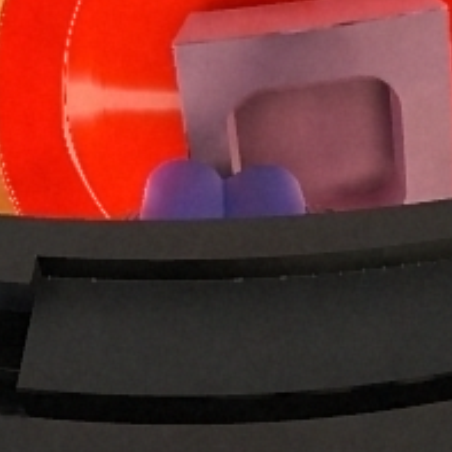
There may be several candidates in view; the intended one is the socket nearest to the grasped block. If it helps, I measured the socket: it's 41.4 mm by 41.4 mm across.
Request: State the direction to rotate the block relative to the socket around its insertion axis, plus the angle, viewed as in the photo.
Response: counterclockwise, 13°
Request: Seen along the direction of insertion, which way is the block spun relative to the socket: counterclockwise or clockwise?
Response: It's spun clockwise.
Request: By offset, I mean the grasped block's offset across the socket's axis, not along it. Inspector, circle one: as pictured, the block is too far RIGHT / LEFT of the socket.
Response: Left
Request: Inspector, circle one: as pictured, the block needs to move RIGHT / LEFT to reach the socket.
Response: Right
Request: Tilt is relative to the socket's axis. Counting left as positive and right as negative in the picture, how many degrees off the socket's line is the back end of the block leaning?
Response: -5°
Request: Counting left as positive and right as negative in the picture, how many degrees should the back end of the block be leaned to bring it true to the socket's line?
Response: 5°
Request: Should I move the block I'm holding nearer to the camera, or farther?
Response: I should move it nearer.
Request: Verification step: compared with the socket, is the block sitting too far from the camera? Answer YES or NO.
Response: YES
